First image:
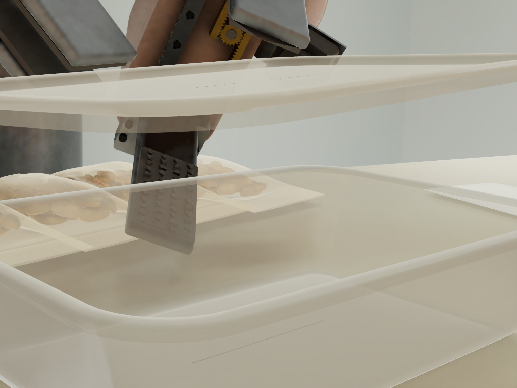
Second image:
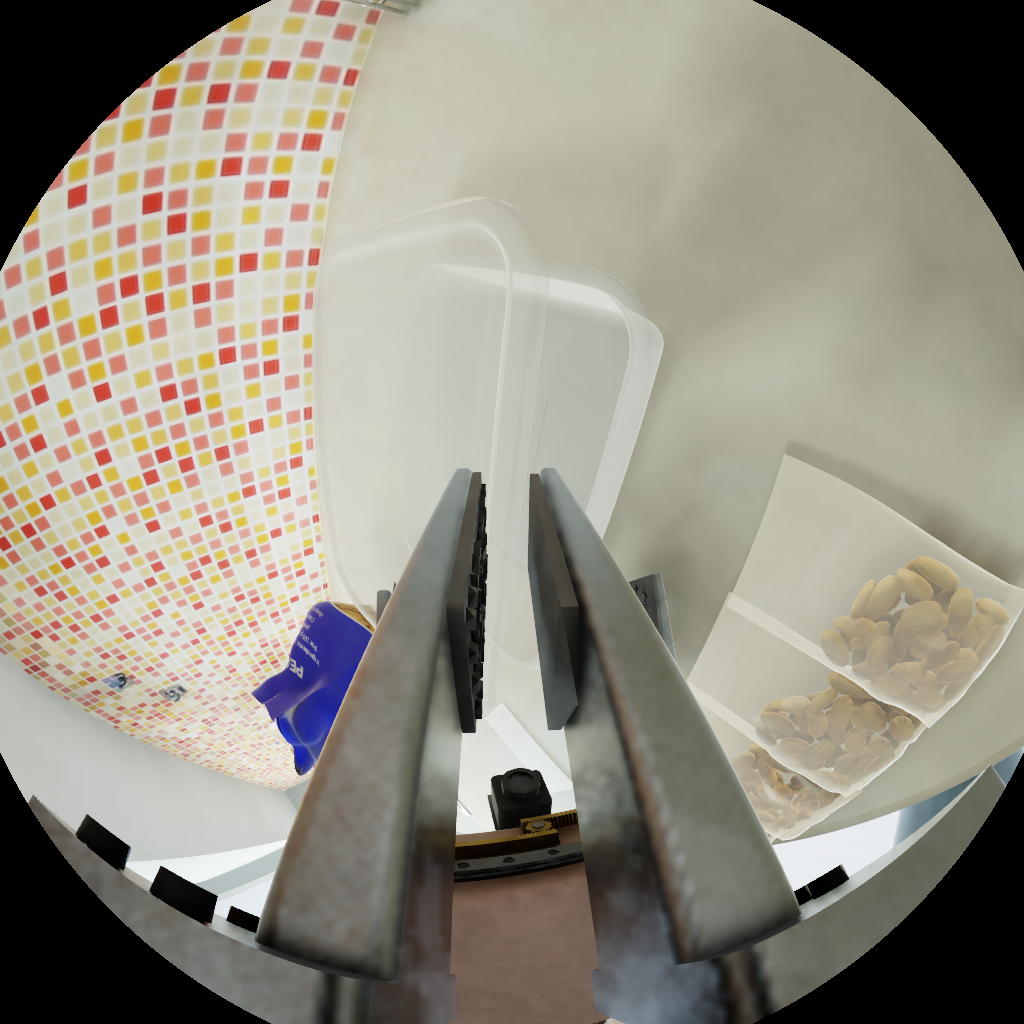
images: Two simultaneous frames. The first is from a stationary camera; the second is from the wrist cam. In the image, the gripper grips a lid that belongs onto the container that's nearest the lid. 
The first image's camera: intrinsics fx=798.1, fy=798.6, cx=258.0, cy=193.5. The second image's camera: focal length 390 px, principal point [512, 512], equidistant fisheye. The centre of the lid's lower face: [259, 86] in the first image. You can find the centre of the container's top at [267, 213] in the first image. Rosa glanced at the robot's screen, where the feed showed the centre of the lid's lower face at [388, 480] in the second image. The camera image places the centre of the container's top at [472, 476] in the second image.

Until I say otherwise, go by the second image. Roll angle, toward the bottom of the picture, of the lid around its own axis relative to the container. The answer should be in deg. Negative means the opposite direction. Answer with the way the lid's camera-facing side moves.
-6
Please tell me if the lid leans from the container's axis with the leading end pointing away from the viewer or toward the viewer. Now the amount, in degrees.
Away, 4 degrees
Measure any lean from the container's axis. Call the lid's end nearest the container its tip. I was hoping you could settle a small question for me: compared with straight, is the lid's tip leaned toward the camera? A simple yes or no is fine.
No
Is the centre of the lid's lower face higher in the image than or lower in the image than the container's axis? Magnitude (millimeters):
Higher, 8.1 mm
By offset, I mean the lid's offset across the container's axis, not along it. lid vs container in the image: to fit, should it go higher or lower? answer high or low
low
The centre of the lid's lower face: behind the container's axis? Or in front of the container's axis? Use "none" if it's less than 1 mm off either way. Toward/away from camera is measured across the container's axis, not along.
In front
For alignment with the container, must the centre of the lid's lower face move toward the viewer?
No
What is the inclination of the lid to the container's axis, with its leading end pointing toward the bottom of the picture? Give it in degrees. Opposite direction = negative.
+1
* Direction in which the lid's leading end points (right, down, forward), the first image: [0.04, 0.98, 0.20]
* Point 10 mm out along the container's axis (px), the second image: [452, 483]
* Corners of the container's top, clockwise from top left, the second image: [411, 251], [667, 284], [536, 686], [403, 551]
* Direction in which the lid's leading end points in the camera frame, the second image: [0.68, -0.29, 0.68]
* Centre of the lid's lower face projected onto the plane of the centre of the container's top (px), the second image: [469, 455]
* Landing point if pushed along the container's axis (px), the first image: [255, 219]
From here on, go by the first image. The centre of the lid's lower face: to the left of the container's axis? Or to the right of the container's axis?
Left
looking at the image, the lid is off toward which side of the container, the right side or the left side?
the left side
